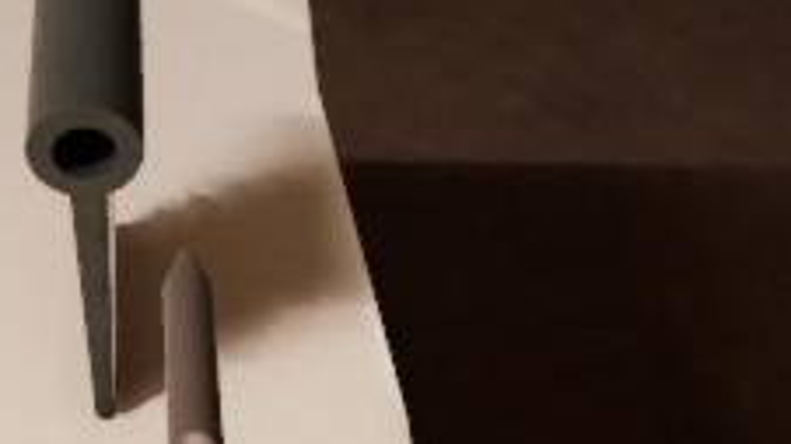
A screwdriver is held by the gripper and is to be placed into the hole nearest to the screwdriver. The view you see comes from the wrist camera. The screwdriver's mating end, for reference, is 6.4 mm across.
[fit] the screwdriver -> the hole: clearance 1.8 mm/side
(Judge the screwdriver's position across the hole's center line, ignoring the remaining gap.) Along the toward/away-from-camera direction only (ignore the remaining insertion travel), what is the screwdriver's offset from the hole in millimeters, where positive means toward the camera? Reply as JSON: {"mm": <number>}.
{"mm": 7}
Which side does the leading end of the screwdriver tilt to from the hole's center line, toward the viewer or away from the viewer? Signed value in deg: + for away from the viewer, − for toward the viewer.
8
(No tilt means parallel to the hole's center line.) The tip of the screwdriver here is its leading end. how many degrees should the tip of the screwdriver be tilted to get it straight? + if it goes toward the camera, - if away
+8°
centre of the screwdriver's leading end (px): (185, 252)
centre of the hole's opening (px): (84, 153)
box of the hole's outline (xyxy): [51, 127, 118, 178]
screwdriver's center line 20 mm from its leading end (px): (190, 346)
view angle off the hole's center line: 40°
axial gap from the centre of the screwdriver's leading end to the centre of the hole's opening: 29 mm
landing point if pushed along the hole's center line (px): (178, 116)
